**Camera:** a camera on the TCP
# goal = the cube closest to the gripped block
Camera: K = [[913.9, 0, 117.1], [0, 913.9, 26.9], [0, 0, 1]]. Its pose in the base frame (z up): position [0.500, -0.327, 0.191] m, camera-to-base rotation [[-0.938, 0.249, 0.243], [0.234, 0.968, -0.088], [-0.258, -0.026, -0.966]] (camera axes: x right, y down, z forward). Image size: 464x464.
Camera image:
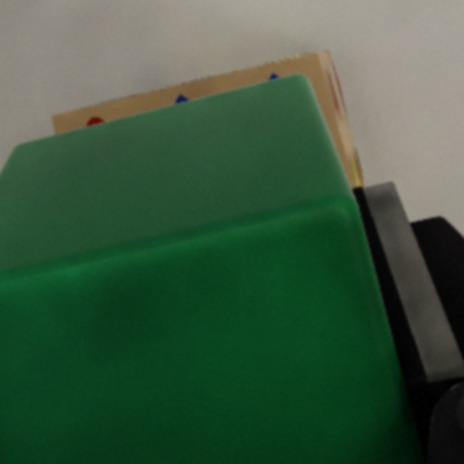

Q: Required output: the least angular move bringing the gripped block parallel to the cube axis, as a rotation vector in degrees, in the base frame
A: [17, 5, 0]
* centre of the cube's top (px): (213, 222)
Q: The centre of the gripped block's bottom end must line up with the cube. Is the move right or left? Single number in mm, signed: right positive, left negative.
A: 0.1
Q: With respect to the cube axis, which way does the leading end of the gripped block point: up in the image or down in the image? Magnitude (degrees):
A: 15° up
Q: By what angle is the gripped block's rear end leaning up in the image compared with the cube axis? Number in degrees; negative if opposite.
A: -15
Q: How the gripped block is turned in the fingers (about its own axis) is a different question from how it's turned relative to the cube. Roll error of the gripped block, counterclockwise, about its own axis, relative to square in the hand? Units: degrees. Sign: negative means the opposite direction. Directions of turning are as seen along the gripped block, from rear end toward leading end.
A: 0
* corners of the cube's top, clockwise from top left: (48, 115), (320, 48), (396, 341), (111, 388)
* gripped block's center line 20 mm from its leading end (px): (194, 306)
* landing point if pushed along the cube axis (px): (213, 223)
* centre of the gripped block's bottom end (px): (195, 243)
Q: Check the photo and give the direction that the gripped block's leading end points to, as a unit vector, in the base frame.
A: [0.09, -0.29, -0.95]
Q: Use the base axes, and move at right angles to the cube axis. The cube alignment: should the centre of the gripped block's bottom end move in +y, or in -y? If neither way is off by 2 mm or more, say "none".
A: none
